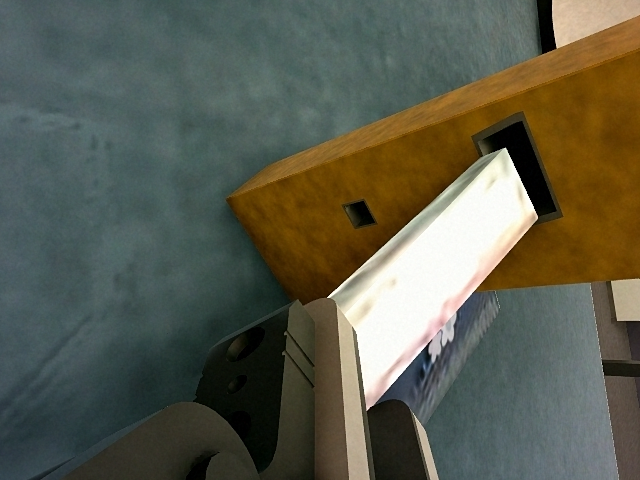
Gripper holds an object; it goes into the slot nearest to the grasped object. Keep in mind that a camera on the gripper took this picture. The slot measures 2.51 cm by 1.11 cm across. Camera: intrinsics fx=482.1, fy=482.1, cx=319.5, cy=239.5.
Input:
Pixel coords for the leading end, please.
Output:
[510, 184]
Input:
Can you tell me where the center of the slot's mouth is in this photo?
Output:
[516, 175]
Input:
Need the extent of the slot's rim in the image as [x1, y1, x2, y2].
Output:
[477, 121, 556, 223]
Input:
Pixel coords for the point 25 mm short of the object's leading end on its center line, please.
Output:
[442, 254]
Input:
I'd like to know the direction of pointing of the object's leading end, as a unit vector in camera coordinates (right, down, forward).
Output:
[0.70, -0.63, 0.33]
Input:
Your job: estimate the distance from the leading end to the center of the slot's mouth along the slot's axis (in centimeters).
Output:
0.51
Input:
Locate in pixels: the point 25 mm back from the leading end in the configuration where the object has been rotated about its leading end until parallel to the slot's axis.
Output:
[478, 246]
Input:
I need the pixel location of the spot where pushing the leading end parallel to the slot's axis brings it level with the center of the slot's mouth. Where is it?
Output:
[515, 174]
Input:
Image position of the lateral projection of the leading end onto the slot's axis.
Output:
[511, 186]
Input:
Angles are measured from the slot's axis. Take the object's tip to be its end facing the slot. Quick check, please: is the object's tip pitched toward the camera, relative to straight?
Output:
Yes
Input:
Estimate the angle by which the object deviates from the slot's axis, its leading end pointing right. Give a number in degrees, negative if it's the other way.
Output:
+13.0
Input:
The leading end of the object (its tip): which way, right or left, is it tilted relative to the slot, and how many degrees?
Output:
Right, 13.0°
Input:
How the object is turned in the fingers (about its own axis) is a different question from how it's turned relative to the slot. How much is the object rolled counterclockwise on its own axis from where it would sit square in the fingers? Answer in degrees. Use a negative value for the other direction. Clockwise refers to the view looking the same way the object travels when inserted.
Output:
+1.0
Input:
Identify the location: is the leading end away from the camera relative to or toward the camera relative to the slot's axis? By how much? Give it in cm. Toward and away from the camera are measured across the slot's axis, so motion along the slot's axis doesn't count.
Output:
0.03 cm toward
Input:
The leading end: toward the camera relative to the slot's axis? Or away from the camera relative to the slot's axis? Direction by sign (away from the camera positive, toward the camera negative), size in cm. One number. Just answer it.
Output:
-0.03
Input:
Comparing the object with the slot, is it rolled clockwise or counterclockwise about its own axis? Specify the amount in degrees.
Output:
0.8 degrees clockwise
